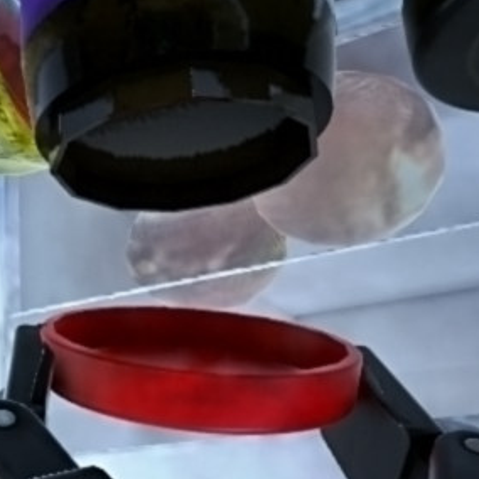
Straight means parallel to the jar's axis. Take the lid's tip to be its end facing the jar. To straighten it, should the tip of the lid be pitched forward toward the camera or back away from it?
The tip should be pitched back away from the camera.

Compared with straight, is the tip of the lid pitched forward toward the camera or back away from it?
The tip is pitched forward toward the camera.

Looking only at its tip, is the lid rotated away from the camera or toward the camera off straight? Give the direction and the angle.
Toward the camera, 24°

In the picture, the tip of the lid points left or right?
right
